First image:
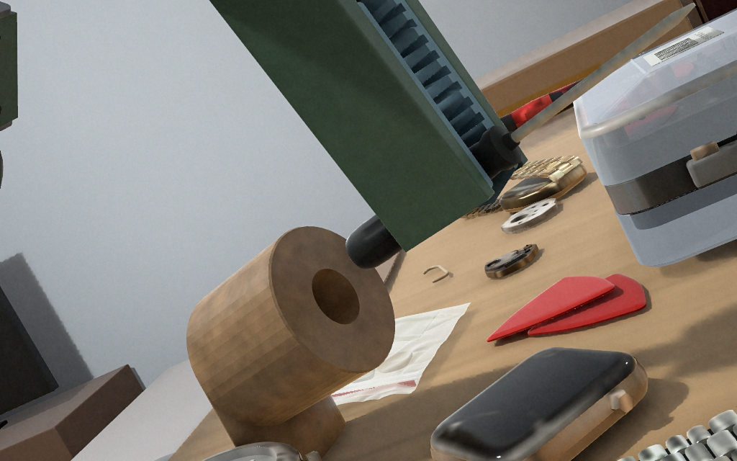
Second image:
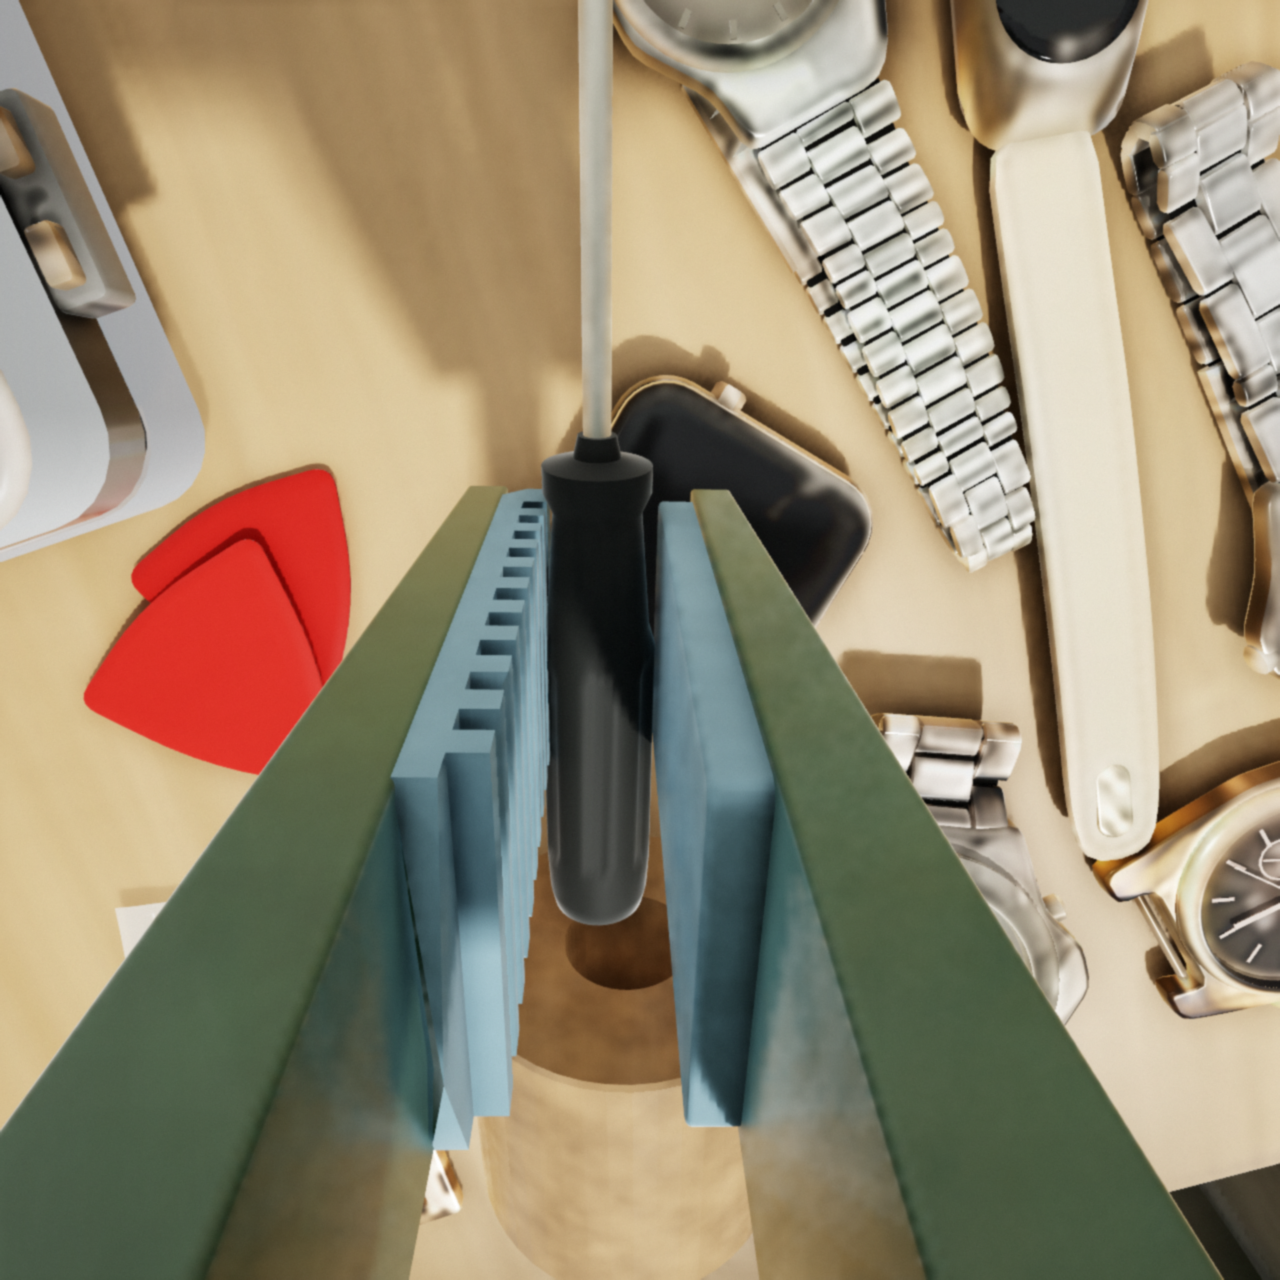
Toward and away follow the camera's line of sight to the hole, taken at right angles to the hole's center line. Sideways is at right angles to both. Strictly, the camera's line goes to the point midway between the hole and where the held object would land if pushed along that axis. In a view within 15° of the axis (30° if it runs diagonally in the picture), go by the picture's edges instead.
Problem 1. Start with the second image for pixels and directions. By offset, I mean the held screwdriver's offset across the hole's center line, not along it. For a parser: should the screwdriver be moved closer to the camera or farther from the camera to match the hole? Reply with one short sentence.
It should be moved farther from the camera.

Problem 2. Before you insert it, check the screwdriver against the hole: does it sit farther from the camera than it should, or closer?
Closer

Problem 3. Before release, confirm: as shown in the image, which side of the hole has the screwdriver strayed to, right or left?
Left

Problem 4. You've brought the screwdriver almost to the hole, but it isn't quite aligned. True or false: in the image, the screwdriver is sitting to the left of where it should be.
True

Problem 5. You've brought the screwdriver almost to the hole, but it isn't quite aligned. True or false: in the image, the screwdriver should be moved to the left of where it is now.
False
